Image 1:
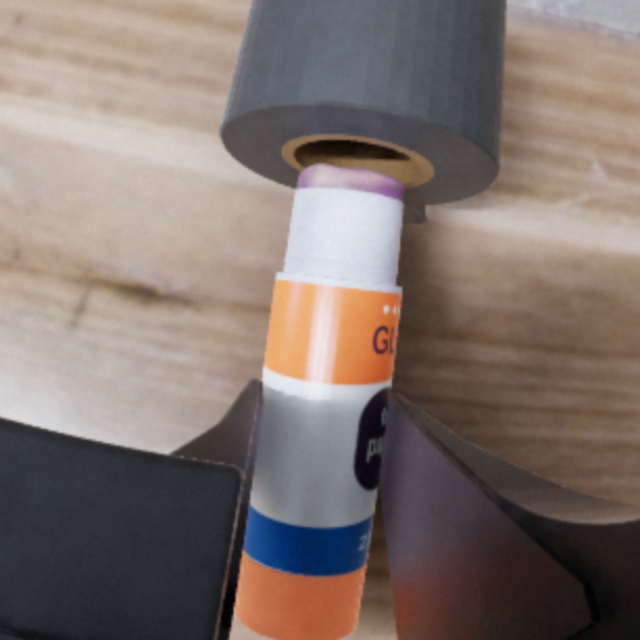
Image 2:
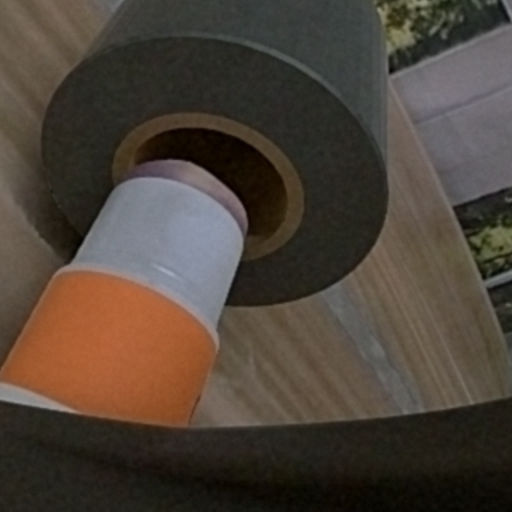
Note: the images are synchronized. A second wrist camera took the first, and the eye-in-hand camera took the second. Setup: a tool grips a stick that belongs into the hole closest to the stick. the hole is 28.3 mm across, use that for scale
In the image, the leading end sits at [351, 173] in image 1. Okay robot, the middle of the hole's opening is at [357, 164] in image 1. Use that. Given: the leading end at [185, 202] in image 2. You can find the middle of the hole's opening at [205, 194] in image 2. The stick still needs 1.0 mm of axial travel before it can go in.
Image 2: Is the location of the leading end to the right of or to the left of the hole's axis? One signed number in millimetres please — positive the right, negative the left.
-2.8

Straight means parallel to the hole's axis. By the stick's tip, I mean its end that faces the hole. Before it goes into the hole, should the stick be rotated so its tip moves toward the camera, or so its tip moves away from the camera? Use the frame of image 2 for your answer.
It should be rotated so its tip moves away from the camera.

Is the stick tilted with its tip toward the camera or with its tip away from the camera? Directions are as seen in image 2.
It's tilted 7° with its tip toward the camera.

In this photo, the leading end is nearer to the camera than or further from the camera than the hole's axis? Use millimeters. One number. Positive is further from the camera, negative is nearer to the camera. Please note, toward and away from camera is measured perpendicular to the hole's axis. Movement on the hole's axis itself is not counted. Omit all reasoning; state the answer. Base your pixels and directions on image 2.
2.5

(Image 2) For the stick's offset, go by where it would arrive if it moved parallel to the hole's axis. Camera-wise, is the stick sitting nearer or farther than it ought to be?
farther

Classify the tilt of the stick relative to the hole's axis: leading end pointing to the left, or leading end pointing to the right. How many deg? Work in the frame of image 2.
Right, 3°

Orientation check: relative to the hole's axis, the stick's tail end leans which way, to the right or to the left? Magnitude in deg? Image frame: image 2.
Left, 3°
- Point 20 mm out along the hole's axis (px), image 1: [343, 253]
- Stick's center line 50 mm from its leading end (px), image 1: [324, 397]
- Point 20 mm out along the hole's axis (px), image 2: [174, 282]
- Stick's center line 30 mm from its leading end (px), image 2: [118, 350]
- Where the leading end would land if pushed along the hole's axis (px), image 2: [186, 198]
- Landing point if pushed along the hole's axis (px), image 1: [352, 169]
